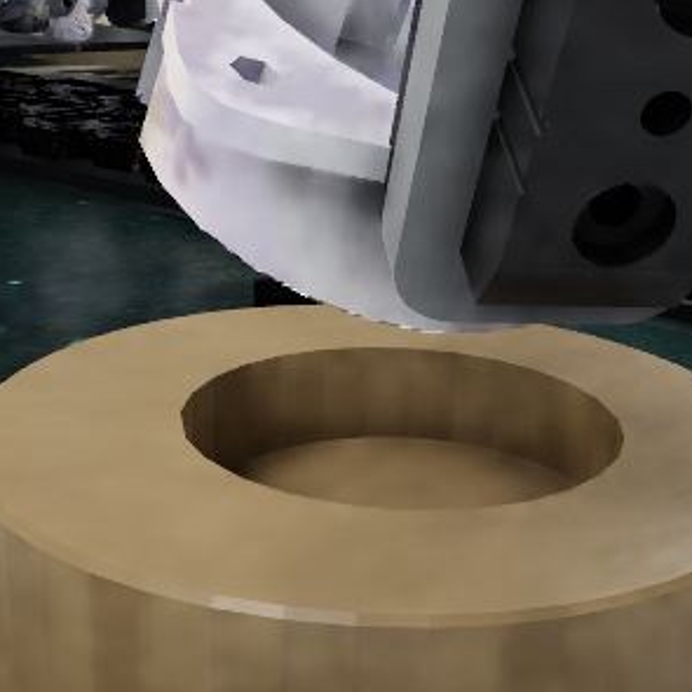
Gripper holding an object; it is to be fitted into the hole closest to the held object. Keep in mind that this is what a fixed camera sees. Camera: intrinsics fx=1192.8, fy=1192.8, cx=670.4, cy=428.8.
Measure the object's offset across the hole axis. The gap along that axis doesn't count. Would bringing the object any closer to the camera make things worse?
Yes

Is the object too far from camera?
No

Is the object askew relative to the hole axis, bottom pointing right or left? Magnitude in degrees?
Left, 16°

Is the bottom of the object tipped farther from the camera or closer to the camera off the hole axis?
Farther

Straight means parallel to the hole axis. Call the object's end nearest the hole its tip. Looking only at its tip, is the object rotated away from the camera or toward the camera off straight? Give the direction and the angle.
Away from the camera, 23°

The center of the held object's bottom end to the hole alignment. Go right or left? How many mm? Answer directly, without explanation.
Right, 3.8 mm

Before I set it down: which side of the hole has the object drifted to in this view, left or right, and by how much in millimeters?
Left, 3.8 millimeters
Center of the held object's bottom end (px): x=381, y=175
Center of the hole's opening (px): x=411, y=416
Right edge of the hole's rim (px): x=622, y=426
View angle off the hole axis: 68°
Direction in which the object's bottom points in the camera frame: [-0.46, 0.66, 0.60]
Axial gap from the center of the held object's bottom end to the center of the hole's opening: 23.7 mm
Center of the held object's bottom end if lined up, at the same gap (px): x=424, y=176
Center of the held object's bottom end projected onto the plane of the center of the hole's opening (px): x=371, y=419
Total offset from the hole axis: 4.1 mm
